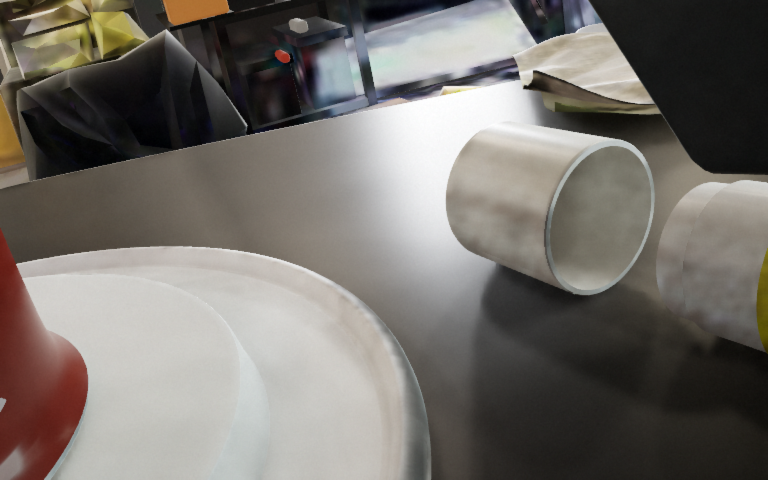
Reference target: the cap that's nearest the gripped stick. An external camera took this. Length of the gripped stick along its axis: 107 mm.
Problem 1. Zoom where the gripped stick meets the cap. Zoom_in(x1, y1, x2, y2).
zoom_in(418, 40, 768, 390)
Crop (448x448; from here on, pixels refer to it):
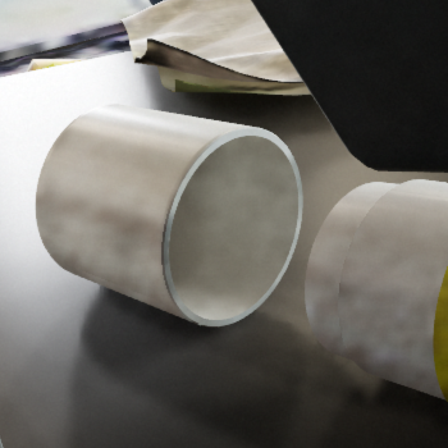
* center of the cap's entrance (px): (236, 229)
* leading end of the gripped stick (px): (361, 269)
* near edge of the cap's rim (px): (174, 211)
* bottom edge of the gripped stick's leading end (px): (337, 355)
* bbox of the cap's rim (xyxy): [168, 136, 298, 320]
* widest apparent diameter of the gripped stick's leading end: 178 px
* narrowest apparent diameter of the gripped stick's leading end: 109 px
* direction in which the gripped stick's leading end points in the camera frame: [-0.53, -0.19, 0.83]
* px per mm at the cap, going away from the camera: 4.3
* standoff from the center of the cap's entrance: 20 mm
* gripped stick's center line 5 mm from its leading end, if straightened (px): (395, 279)
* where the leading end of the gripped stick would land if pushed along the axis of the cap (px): (246, 236)

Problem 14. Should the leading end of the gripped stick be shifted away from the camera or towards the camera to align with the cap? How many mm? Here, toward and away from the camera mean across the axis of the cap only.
3 mm towards

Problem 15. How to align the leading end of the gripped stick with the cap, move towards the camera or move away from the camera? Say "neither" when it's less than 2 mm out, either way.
towards

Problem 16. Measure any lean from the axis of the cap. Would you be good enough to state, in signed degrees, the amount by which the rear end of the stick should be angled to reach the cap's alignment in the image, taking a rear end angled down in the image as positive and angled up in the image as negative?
+2.7°

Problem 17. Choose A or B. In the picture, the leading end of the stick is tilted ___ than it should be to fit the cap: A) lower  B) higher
A

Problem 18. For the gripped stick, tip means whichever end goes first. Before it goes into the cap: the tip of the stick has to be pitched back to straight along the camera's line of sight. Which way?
Toward the lens

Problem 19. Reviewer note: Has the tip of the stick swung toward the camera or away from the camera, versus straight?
The tip has swung 3.3° away from the camera.
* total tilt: 4.3 degrees
